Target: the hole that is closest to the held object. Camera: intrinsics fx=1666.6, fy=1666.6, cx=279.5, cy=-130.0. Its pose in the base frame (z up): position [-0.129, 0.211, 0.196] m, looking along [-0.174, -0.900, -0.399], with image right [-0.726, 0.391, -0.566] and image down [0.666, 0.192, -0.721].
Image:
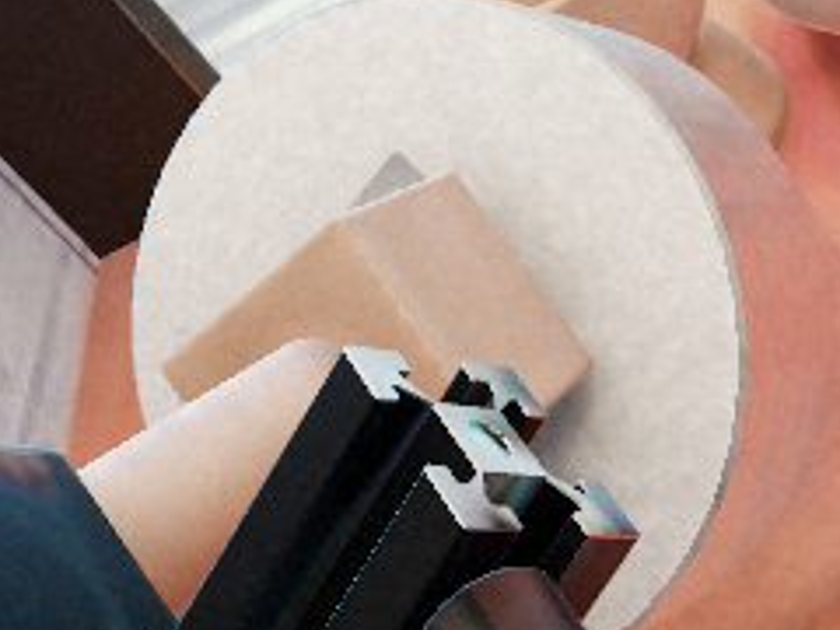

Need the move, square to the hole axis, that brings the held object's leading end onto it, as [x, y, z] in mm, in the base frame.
[4.6, -5.4, 1.1]

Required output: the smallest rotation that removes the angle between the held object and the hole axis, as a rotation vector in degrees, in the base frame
[9, -6, -1]

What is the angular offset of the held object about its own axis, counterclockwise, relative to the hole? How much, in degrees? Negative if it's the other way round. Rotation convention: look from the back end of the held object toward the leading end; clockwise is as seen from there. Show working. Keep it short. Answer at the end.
Across its leading end, its midline runs from (371, 232) to (511, 427)
Matched to the hole, that would run from (355, 249) to (528, 411)
So it's rolled about 13° clockwise
=> -13

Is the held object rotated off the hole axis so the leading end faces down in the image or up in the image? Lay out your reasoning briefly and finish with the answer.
Leading end at (440, 328)
50 mm back along its center line: (237, 460)
If it were straight, that would be at (191, 357)
The difference has a component of 107.7 px down in the image
At about 11.86 px/mm, that's 107.7 / 11.86 = 9.1 mm
Its back end leans asin(9.1 / 50) = 10° that way, so its leading end points up in the image
=> Up

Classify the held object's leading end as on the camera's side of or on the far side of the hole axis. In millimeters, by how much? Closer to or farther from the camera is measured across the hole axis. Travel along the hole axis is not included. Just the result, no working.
Camera's side, 7.2 mm

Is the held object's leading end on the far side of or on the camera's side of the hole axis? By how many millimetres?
Camera's side, 7.2 mm

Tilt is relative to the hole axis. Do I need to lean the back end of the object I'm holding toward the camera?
No.

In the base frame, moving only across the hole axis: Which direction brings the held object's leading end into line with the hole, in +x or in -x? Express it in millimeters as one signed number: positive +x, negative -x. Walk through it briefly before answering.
Move down in the image ≈ -0.5 mm, along [0.60, 0.47, -0.64]
Move away from the camera ≈ 7.2 mm, along [0.68, -0.72, 0.12]
x: -0.5 × 0.6 + 7.2 × 0.68 = 4.6 mm
=> 4.6
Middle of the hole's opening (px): (404, 328)
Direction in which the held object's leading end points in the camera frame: [0.44, 0.01, 0.90]
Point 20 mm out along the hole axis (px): (319, 337)
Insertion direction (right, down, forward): [0.52, 0.18, 0.83]
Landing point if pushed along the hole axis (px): (459, 325)
